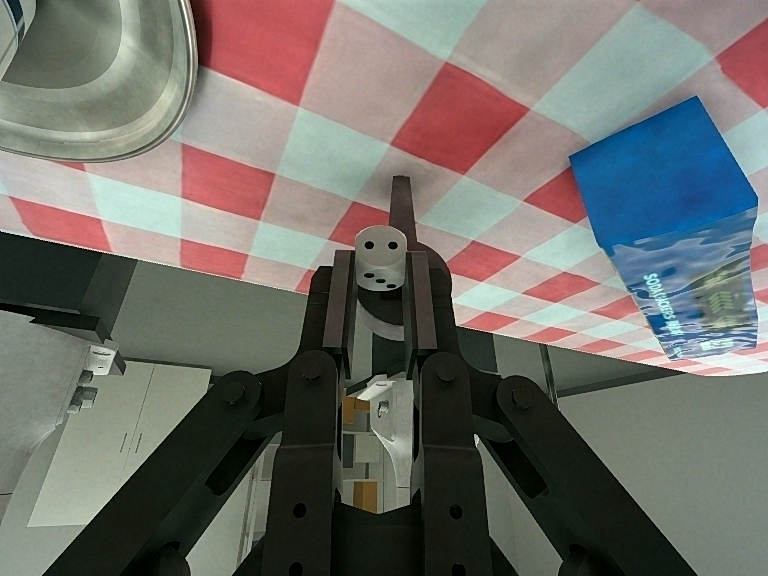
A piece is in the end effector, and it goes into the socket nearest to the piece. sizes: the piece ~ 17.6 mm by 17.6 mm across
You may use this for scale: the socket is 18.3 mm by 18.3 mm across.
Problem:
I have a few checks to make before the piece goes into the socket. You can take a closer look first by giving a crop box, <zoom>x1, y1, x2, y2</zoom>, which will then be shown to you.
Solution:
<zoom>310, 210, 460, 360</zoom>
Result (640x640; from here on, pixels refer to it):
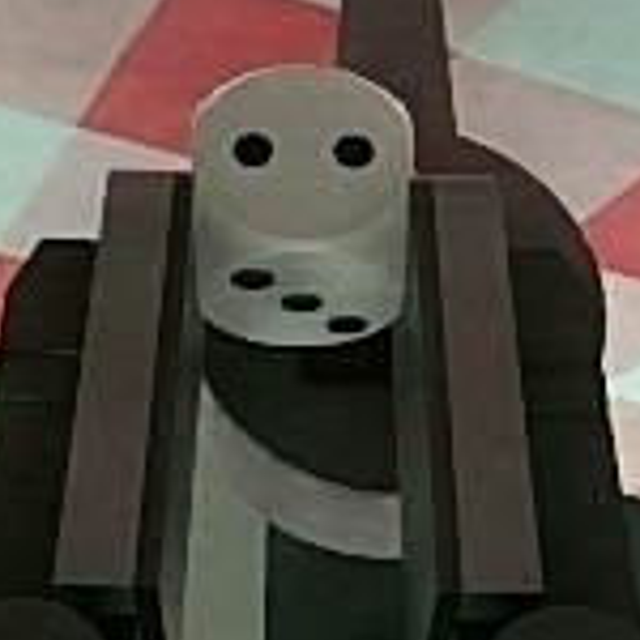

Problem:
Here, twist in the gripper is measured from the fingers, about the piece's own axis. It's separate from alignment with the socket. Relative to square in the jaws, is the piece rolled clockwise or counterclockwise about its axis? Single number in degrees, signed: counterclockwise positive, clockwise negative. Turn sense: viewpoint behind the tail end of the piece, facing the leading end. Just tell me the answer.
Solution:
1
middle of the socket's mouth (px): (395,297)
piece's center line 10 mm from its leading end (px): (301,201)
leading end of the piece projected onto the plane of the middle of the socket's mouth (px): (296,316)

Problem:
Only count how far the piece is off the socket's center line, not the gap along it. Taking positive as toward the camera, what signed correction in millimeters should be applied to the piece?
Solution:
-3.1 mm

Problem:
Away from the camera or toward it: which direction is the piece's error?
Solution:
Toward the camera.

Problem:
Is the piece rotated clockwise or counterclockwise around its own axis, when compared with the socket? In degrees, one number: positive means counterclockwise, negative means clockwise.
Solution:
1
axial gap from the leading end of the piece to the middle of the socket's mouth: 10.5 mm
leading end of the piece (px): (298,261)
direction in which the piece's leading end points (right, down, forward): [-0.03, 0.45, 0.89]
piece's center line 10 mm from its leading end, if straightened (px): (301,201)
